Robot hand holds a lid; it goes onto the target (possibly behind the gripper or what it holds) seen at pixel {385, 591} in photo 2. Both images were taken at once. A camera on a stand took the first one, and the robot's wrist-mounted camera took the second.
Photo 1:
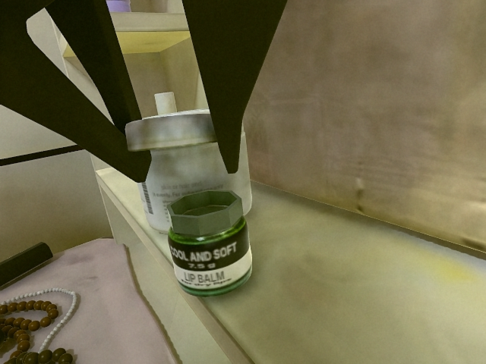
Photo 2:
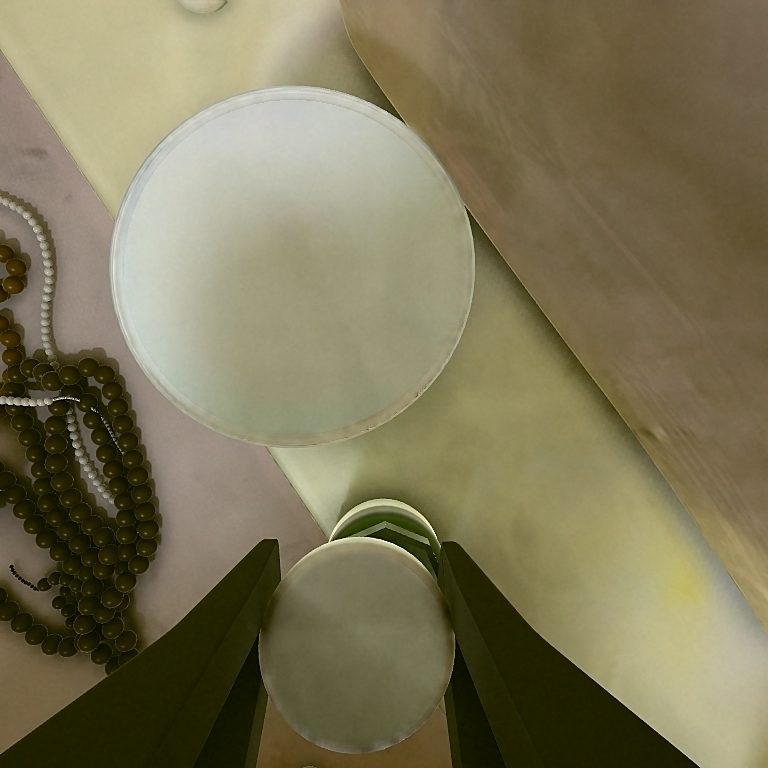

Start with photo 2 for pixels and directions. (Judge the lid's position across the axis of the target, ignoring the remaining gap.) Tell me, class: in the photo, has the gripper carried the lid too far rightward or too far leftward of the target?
It has carried it too far leftward.
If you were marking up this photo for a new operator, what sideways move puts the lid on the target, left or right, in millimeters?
Right, 5.5 mm
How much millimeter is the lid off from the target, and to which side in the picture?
5.5 mm to the left
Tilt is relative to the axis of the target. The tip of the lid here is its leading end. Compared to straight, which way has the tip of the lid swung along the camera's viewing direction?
Away from the camera
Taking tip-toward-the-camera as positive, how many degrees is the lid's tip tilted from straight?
-9 degrees
